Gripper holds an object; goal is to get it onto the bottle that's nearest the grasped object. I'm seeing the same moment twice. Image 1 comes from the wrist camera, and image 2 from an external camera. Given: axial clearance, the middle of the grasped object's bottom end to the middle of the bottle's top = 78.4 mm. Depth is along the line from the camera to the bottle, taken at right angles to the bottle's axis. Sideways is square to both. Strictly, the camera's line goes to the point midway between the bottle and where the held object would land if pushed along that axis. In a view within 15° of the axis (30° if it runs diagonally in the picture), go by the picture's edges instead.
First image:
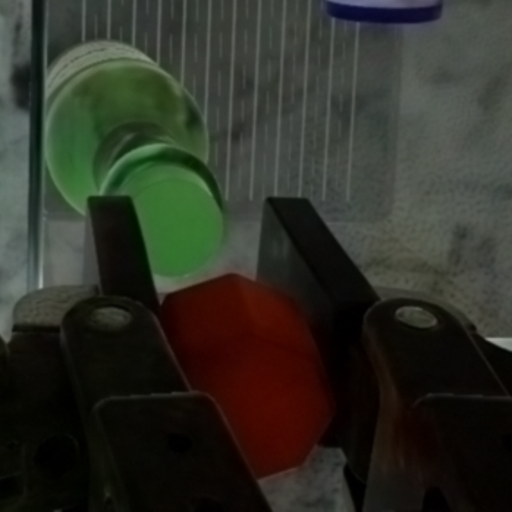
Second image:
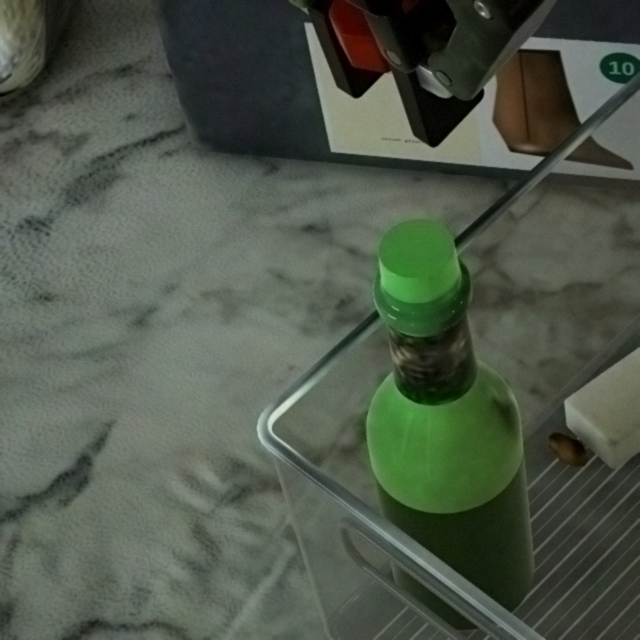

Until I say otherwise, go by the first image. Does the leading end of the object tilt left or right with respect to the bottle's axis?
Right

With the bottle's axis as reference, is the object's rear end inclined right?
No

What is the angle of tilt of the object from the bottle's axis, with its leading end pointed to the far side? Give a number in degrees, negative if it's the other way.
-9

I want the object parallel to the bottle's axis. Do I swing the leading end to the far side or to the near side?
Far side

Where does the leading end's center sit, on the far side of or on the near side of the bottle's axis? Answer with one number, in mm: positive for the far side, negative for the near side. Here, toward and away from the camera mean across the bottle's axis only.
-7.0

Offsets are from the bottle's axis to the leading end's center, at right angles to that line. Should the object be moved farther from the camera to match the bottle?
Yes
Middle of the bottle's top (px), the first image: [173, 229]
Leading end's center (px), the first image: [225, 352]
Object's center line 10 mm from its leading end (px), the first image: [240, 396]
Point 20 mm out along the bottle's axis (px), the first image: [189, 257]
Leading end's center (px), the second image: [385, 33]
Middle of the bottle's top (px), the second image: [416, 248]
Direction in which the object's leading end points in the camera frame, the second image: [0.26, 0.48, 0.84]
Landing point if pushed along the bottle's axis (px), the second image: [414, 228]
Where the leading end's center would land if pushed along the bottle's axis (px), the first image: [149, 206]
